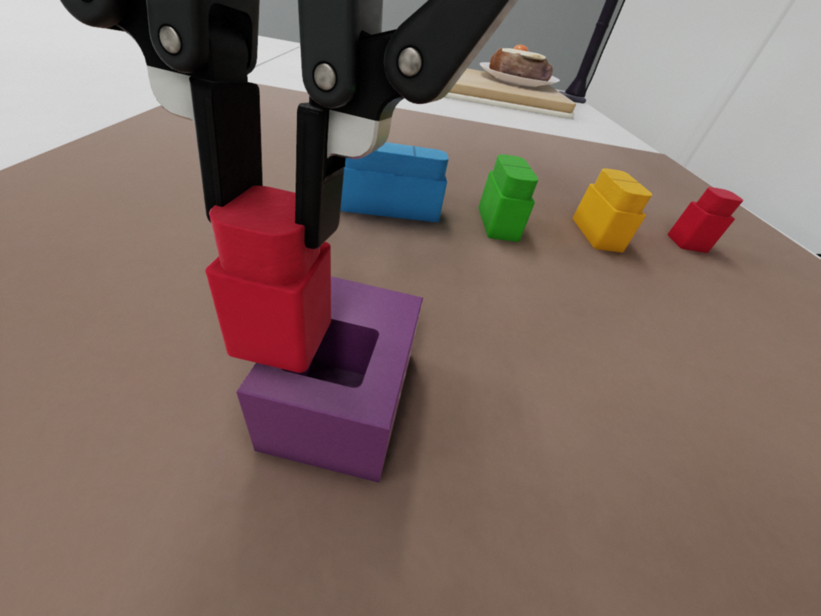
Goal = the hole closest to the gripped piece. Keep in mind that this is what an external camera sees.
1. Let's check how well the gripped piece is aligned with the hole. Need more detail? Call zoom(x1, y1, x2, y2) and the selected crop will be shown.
zoom(100, 90, 490, 480)
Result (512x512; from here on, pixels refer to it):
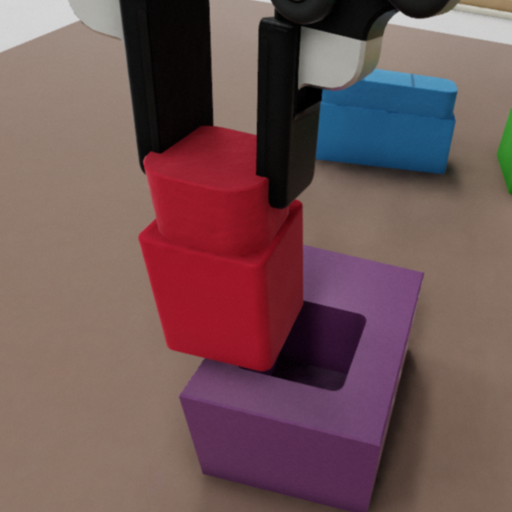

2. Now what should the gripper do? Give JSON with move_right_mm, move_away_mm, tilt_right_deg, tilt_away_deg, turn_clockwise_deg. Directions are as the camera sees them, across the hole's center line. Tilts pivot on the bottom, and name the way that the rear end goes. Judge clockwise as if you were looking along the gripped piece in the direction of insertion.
{"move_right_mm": 18.8, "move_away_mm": -7.5, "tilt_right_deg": -1, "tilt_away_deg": 1, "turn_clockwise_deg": 1}

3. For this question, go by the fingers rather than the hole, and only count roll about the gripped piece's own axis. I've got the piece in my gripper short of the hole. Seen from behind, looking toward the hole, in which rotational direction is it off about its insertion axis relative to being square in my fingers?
Counter-clockwise

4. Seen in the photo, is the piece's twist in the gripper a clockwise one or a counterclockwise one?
It's a counterclockwise twist.

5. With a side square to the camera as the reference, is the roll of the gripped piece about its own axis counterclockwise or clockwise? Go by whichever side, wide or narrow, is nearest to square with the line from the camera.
Clockwise
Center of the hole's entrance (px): (305, 339)
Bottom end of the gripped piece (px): (239, 322)
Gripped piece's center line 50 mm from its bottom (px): (222, 175)
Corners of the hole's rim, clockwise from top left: (276, 294), (368, 315), (340, 393), (232, 366)
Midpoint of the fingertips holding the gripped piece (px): (233, 180)
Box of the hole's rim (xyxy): [232, 294, 368, 393]
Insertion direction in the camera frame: [-0.14, 0.74, 0.66]
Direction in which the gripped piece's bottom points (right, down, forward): [-0.16, 0.73, 0.66]
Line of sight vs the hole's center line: 41°
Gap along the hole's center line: 1.7 mm
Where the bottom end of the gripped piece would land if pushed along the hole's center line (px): (240, 326)
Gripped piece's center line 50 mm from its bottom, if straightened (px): (219, 174)
